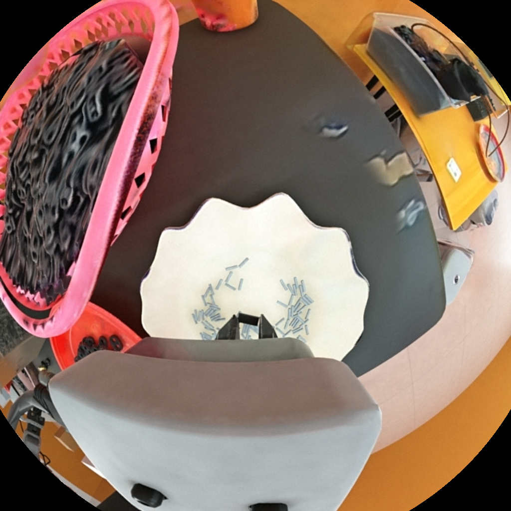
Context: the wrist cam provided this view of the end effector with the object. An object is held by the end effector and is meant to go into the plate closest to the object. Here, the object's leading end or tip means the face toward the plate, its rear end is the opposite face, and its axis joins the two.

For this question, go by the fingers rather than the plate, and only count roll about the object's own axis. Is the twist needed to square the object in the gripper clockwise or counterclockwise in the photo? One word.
counterclockwise
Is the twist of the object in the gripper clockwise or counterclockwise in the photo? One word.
clockwise
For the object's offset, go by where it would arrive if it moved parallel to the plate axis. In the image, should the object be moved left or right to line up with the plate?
Right
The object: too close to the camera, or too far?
Too close
